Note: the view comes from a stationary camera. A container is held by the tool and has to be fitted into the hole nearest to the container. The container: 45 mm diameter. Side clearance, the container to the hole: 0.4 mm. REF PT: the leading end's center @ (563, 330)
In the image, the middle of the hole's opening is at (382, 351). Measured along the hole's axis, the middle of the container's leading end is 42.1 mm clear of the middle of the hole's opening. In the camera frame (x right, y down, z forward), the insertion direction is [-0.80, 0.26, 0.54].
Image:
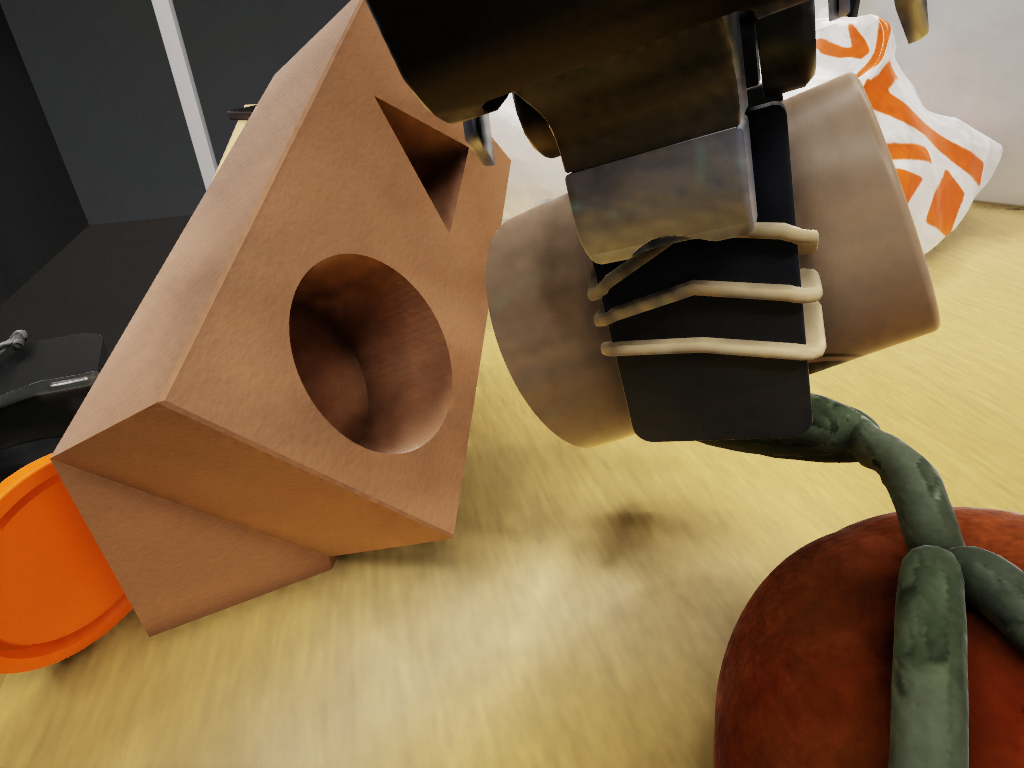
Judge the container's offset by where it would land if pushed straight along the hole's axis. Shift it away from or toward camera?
Toward
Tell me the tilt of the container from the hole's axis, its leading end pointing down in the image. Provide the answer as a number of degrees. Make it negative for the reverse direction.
1
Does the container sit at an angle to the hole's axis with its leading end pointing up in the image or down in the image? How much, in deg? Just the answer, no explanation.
1° down
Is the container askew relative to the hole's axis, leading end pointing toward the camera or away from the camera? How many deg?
1° away
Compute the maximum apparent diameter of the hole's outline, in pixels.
211
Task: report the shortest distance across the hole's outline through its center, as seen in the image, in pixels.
148
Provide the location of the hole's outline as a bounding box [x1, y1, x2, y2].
[289, 253, 452, 453]
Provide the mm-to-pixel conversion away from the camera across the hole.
3.2
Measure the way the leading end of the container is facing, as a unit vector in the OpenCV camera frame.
[-0.78, 0.27, 0.56]
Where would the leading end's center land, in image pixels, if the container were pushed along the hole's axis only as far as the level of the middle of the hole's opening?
(407, 387)
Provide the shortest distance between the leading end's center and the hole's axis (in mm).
9.9
